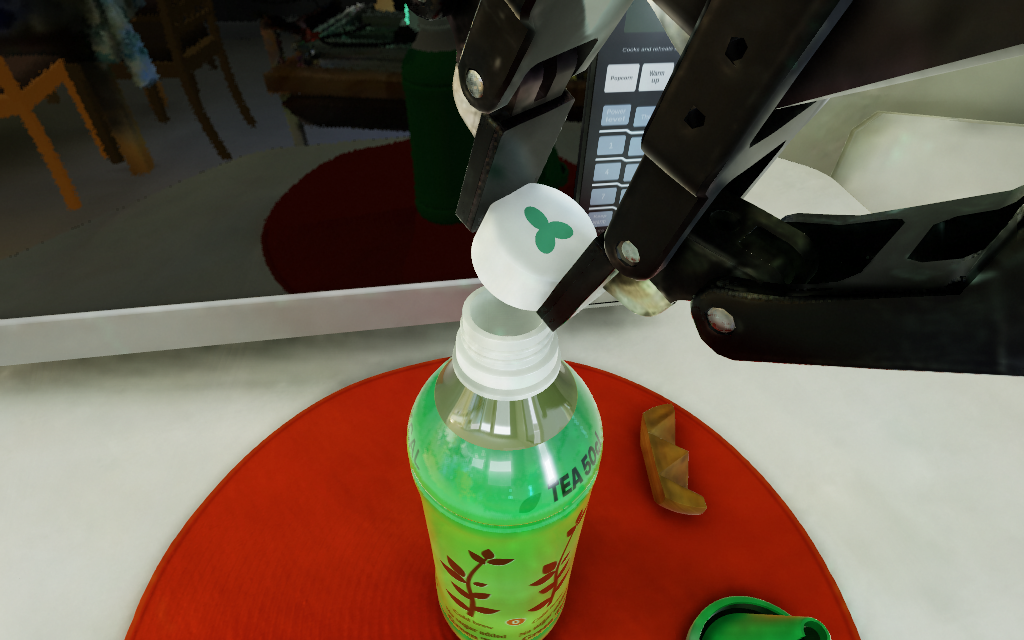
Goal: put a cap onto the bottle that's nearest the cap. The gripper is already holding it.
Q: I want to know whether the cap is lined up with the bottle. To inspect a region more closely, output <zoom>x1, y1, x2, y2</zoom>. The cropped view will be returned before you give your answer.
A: <zoom>390, 170, 630, 410</zoom>
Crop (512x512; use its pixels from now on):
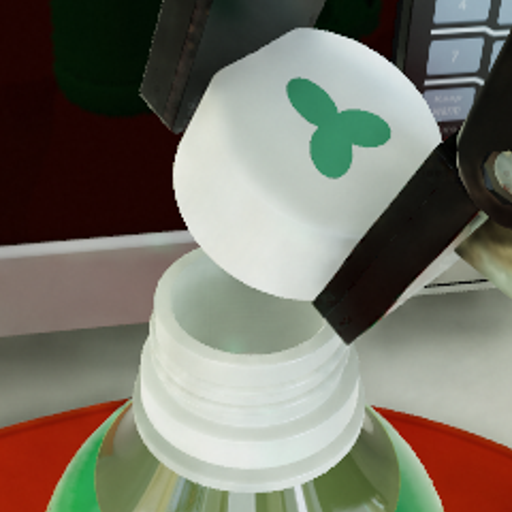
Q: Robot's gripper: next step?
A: Swing the cap's tail end 19° left and 19° to the far side, pivoting on its leading end. Move the cap 4 mm left and 9 mm to the near side. Then push it straight on.
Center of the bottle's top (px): [251, 297]
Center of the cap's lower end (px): [284, 198]
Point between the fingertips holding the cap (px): [298, 176]
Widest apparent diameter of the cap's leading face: 235 px
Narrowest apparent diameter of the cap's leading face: 183 px
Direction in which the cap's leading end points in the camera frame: [-0.33, 0.43, 0.84]
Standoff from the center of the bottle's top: 10 mm
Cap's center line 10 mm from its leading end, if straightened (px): [287, 132]
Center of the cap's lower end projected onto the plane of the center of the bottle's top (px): [282, 256]
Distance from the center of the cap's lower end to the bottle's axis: 9 mm
